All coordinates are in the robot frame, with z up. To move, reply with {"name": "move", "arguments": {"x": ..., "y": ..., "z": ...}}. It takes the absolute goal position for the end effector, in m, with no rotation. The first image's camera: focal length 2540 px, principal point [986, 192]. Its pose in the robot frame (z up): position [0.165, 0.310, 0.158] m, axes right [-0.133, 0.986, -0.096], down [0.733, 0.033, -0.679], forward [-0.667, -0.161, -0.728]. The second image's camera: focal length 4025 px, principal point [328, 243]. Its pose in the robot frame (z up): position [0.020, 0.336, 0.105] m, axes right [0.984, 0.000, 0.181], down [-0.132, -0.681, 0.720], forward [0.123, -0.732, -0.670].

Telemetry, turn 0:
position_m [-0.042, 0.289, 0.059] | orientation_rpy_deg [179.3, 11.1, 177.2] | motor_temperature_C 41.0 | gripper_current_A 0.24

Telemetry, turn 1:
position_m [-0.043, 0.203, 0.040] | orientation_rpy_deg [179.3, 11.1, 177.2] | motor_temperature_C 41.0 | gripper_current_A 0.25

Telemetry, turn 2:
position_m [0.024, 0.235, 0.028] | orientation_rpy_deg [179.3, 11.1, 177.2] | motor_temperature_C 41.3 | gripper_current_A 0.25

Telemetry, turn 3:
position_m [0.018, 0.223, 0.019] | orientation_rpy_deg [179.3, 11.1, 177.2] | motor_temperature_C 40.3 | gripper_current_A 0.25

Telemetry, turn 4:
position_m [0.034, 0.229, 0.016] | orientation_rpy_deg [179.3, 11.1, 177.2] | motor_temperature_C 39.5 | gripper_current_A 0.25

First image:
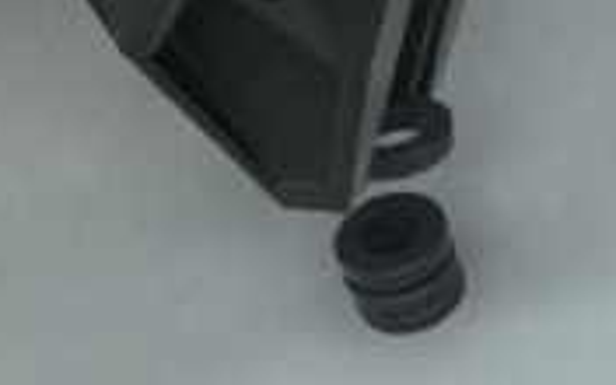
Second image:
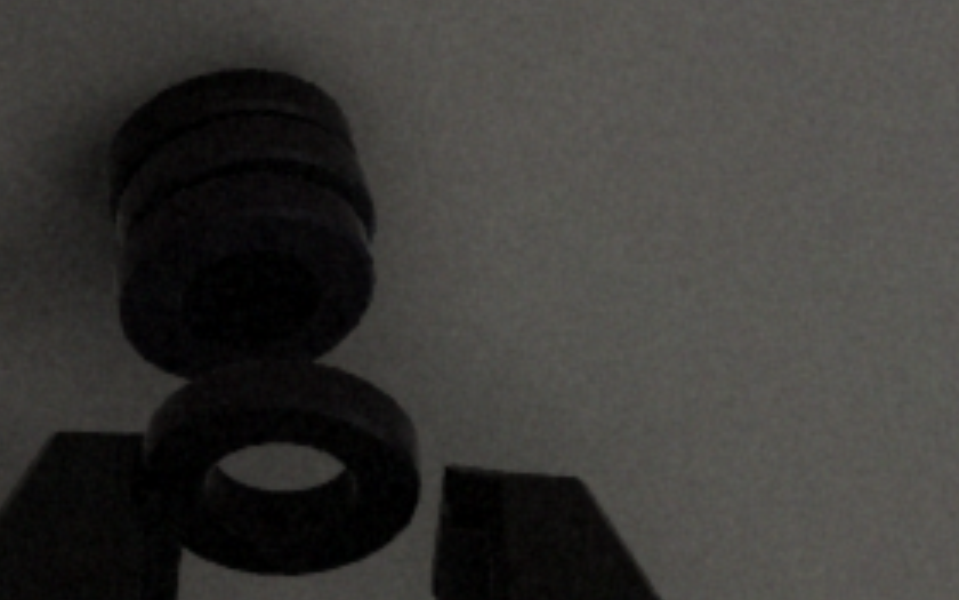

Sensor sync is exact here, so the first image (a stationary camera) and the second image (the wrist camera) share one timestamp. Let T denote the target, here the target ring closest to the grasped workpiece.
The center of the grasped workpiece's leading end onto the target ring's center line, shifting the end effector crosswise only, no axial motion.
{"name": "move", "arguments": {"x": 0.034, "y": 0.226, "z": 0.016}}
